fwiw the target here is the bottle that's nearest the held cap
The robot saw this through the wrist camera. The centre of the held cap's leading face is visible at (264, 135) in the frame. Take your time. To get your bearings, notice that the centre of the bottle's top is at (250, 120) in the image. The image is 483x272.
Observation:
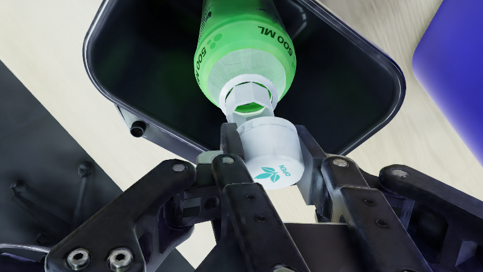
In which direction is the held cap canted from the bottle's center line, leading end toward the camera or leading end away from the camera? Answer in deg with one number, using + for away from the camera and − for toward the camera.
-15.3
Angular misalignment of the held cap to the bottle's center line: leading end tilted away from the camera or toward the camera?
toward
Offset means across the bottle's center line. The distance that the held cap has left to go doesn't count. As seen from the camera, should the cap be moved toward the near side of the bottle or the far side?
near
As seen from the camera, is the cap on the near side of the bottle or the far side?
far
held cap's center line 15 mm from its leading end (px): (268, 163)
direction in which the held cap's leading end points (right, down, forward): [0.04, -0.73, 0.68]
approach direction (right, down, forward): [0.09, -0.53, 0.84]
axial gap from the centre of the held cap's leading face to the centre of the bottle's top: 10.3 mm
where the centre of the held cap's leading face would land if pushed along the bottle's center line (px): (262, 122)
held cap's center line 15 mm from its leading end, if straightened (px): (268, 157)
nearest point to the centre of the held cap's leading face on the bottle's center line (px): (252, 132)
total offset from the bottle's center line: 6.1 mm
